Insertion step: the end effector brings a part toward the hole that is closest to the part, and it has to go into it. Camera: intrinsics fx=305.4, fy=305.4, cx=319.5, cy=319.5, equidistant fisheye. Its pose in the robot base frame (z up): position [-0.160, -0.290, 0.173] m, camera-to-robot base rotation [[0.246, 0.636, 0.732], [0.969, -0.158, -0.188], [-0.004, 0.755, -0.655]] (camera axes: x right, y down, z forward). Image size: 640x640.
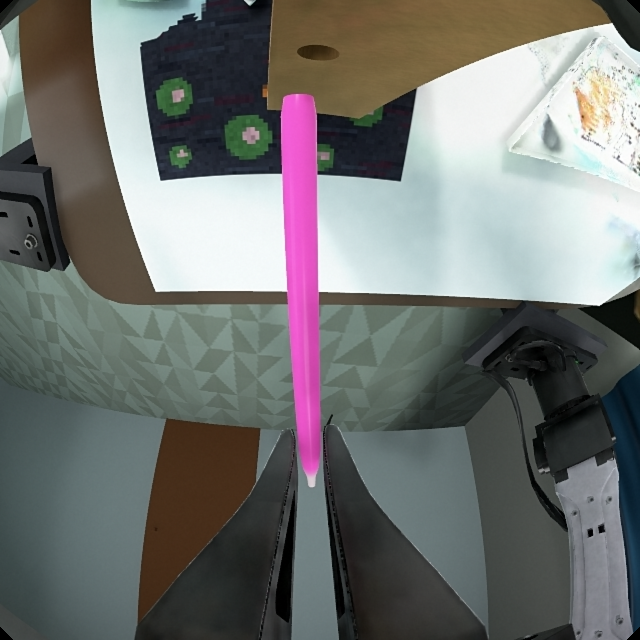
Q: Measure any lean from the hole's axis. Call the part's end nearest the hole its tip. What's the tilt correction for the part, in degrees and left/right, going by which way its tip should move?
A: 5.1° right
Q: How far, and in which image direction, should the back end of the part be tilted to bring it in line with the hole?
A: 5.1° to the left
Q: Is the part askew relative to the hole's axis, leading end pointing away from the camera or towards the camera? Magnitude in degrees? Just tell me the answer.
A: 1.3 degrees towards
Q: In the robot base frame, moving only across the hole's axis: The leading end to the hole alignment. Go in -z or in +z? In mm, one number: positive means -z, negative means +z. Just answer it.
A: +0.3
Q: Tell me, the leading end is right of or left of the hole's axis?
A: left
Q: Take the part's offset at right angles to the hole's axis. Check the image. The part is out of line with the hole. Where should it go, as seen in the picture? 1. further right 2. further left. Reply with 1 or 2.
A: 1
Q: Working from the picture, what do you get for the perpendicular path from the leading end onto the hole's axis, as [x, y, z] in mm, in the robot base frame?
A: [1.1, 2.9, -0.3]
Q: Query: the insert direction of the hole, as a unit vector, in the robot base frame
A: [-0.87, 0.30, -0.40]
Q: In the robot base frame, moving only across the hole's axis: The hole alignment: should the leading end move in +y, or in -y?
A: +y
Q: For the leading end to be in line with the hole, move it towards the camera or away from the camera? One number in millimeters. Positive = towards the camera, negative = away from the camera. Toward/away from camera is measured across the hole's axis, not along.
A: -0.2
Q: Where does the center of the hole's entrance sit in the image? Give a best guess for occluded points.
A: (318, 53)
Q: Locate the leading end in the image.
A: (298, 97)
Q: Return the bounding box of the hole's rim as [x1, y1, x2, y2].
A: [296, 44, 339, 60]
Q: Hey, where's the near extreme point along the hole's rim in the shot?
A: (319, 44)
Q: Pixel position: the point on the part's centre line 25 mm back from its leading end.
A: (300, 213)
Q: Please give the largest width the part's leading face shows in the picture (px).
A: 32
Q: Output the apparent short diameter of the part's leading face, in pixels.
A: 7
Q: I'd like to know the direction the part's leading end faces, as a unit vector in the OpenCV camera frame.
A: [-0.01, -0.89, -0.46]
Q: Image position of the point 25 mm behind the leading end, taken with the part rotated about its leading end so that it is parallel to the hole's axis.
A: (289, 213)
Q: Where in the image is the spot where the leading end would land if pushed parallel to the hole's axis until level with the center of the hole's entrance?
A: (302, 51)
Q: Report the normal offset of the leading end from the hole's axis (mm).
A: 3.1
